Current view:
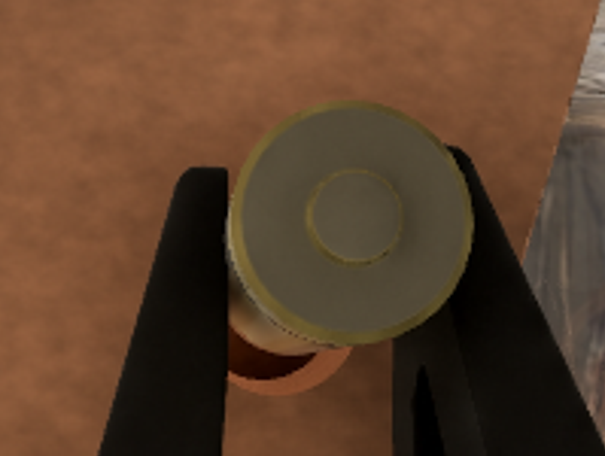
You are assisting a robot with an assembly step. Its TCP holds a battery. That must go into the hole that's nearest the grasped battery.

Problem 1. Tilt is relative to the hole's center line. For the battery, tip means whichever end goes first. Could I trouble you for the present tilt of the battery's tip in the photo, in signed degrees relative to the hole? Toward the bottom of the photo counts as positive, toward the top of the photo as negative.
+4°

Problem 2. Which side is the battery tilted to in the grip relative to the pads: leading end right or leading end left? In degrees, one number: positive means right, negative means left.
0

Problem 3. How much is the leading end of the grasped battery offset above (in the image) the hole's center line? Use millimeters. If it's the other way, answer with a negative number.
3.0

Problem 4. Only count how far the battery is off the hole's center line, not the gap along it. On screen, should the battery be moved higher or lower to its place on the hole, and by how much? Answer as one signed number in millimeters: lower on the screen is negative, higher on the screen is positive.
-3.0 mm
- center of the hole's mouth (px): (277,310)
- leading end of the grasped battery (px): (289,278)
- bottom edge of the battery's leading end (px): (290,355)
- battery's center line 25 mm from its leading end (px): (314,254)
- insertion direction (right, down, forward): [-0.08, 0.14, 0.99]
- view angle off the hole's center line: 4°

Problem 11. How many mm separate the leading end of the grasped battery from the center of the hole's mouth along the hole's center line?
Unclear when looking along the axis: about 0 to 10 mm. A look from the side would settle it.
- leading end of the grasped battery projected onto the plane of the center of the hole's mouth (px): (286,279)
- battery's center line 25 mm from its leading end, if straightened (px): (317,275)
